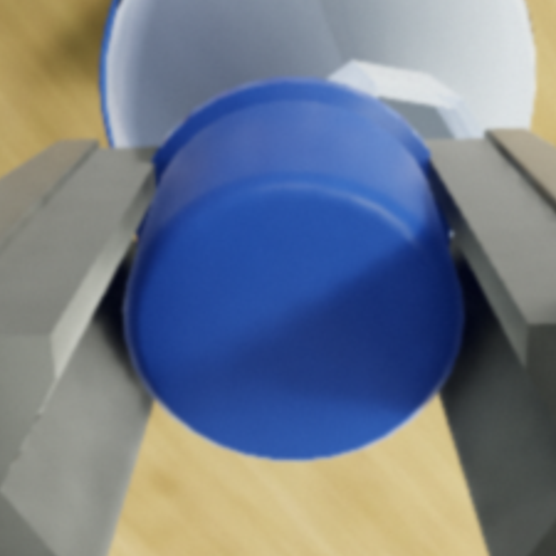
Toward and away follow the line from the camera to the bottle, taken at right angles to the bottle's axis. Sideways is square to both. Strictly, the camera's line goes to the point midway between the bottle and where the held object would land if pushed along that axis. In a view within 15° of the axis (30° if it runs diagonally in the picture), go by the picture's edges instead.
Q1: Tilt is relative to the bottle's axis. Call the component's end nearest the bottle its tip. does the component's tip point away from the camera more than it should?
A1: no
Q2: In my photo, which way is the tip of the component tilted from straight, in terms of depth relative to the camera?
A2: Toward the camera
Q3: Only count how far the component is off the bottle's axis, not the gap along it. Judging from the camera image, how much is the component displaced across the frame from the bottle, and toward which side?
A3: 12.3 mm toward the left
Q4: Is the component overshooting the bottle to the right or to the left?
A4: left
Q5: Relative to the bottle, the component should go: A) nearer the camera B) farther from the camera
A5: B
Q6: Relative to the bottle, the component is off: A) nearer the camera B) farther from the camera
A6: A
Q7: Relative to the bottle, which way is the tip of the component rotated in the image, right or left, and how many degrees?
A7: Right, 8 degrees
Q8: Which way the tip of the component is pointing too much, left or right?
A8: It points too much to the right.
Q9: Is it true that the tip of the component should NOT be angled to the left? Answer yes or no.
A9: no
